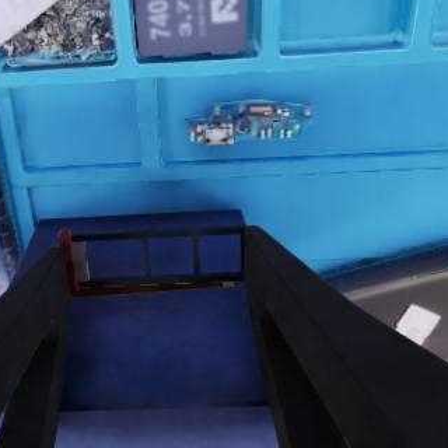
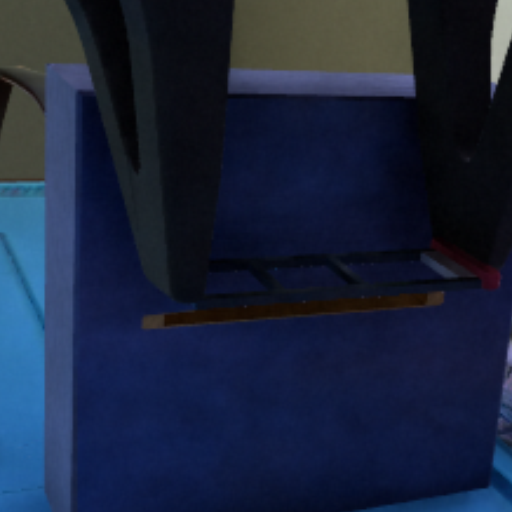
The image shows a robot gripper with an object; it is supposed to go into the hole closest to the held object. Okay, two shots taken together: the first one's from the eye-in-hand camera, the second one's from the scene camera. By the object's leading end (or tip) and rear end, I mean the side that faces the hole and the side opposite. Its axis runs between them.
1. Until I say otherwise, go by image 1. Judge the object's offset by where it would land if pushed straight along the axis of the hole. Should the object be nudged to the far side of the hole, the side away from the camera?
Yes
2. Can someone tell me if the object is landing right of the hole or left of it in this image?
It's landing right of it.
